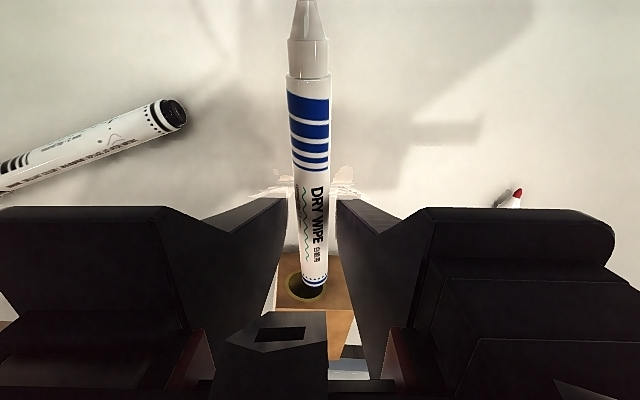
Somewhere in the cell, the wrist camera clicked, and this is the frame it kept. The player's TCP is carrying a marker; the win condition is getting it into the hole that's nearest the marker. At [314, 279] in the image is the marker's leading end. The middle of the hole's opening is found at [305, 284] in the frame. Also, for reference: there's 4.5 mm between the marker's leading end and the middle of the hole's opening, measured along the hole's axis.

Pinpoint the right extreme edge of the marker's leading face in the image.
[325, 280]
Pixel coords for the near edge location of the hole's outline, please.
[302, 298]
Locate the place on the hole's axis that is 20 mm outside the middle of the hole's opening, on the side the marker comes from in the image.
[310, 258]
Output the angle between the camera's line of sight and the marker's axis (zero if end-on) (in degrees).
33
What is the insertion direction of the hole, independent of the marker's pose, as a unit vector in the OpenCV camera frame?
[-0.17, 0.88, 0.43]
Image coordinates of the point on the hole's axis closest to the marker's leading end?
[306, 278]
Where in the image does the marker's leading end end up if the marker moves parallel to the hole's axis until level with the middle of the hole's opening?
[313, 284]
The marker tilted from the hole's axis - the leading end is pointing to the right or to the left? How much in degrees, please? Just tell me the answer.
8 degrees right
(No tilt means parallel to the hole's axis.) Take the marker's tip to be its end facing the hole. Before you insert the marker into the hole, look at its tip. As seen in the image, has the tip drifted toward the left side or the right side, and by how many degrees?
The right side, 8 degrees
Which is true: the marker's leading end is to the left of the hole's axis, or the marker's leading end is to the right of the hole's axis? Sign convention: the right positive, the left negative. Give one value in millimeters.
4.7
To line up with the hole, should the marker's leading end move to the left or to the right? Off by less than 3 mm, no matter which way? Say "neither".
left
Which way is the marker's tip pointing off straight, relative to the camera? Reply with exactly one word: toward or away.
away
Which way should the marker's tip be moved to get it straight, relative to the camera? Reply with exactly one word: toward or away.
toward
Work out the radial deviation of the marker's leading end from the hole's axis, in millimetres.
4.8
